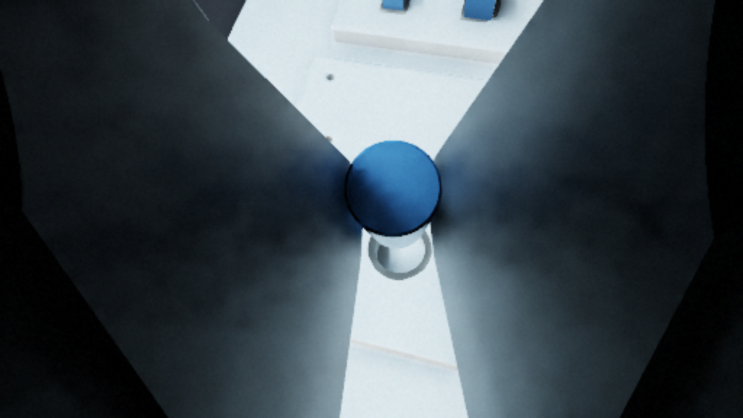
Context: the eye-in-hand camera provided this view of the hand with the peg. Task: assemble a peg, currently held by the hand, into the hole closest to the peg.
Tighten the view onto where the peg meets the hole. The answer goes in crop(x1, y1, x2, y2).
crop(230, 50, 560, 380)
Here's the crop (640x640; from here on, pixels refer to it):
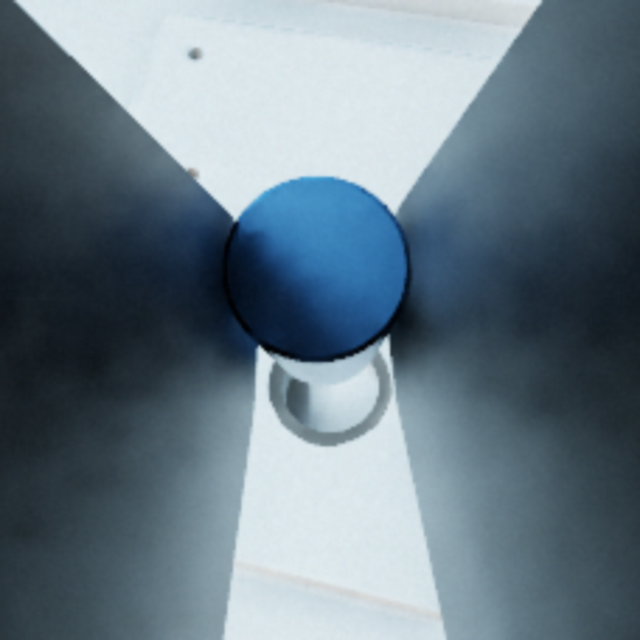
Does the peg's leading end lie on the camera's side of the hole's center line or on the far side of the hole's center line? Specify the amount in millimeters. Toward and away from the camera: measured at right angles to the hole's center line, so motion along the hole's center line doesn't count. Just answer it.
4.6 mm to the camera's side
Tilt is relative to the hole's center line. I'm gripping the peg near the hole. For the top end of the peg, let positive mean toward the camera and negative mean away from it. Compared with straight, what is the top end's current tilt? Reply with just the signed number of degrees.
17
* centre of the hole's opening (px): x=329, y=385
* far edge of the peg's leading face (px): x=317, y=271
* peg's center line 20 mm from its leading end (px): x=321, y=310
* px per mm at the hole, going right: 5.7
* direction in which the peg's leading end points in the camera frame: [0.07, 0.12, 0.99]
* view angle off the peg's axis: 6°
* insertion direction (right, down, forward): [0.09, 0.40, 0.91]
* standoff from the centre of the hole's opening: 37.7 mm
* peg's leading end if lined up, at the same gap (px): x=320, y=297
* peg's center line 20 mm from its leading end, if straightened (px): x=316, y=261
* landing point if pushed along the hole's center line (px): x=332, y=410
